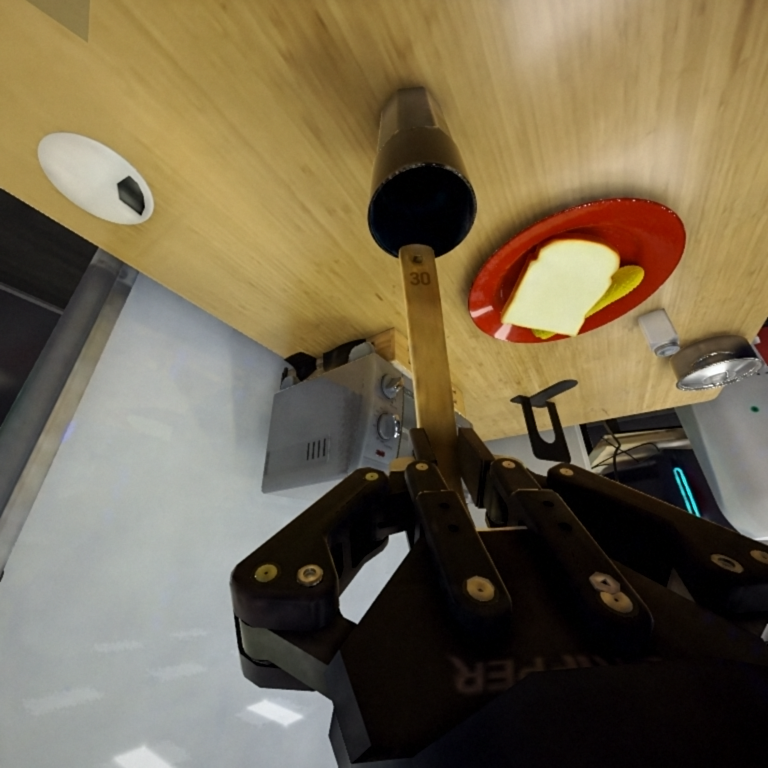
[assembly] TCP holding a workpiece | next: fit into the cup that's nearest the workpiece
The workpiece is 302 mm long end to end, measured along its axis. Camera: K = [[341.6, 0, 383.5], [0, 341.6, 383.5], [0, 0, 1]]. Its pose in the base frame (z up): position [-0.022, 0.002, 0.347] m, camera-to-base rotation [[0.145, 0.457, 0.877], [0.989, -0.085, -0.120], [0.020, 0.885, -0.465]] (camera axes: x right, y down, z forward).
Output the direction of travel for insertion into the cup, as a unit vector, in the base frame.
[0.00, 0.00, -1.00]
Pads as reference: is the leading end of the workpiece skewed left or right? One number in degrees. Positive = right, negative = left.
-1
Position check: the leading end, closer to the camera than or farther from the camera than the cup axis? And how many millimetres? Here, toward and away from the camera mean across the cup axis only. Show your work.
Leading end at [414, 248], cup at [421, 219]
Gap along the axis ≈ 16.6 mm
Pushed straight in, it lands at [413, 232]
Its miss has a component of 11.4 px farther from the camera
Scale that way ≈ 1.19 px/mm
Offset = 11.4 / 1.19 = 9.6 mm
=> 9.6 mm farther
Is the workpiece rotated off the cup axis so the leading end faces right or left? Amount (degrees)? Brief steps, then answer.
Leading end at [414, 248]
50 mm back along its center line: [421, 302]
If it were straight, that would be at [419, 302]
The difference has a component of 1.5 px right
At about 1.56 px/mm, that's 1.5 / 1.56 = 1.0 mm
Its back end leans asin(1.0 / 50) = 1° that way, so its leading end points left
=> 1 degree left
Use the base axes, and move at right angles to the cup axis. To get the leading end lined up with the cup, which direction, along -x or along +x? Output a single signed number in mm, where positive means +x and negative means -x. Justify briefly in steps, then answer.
Move right ≈ 6.7 mm, along [-0.02, 1.00, 0.00]
Move farther from the camera ≈ -9.6 mm, along [1.00, 0.02, 0.00]
x: 6.7 × -0.02 + -9.6 × 1.0 = -9.7 mm
=> -9.7
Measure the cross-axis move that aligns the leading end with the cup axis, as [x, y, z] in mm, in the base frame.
[-9.7, 6.5, 0.0]
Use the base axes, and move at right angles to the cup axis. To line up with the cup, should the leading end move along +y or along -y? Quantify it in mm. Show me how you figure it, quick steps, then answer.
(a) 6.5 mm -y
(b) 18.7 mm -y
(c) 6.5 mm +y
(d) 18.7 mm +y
Move right ≈ 6.7 mm, along [-0.02, 1.00, 0.00]
Move farther from the camera ≈ -9.6 mm, along [1.00, 0.02, 0.00]
y: 6.7 × 1.0 + -9.6 × 0.02 = 6.5 mm
=> c
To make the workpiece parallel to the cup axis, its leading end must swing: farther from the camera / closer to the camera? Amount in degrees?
0 degrees
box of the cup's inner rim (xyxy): [370, 166, 474, 260]
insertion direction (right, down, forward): [-0.02, -0.89, 0.46]
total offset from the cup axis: 11.7 mm
